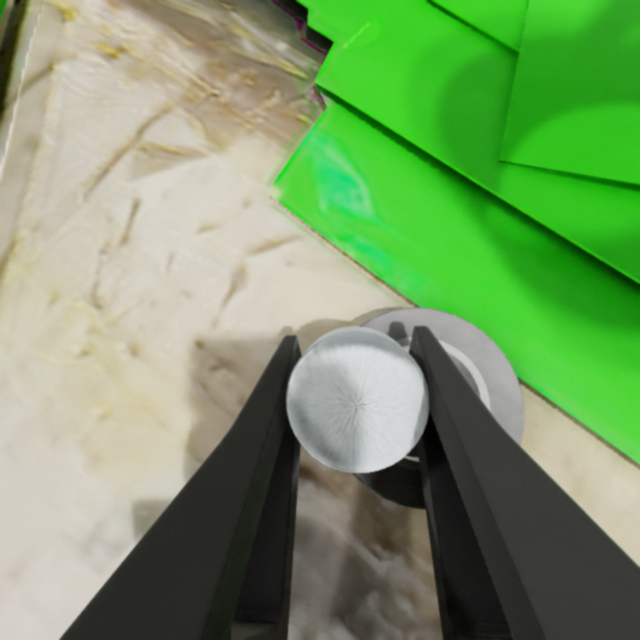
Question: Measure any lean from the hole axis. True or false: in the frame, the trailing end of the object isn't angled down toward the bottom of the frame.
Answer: False
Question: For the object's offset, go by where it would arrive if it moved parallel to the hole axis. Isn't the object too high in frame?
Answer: Yes
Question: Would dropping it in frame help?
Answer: Yes
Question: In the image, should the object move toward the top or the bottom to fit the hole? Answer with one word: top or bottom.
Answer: bottom
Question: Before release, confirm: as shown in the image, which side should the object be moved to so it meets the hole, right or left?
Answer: Right
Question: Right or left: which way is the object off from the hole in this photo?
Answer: It's off to the left.
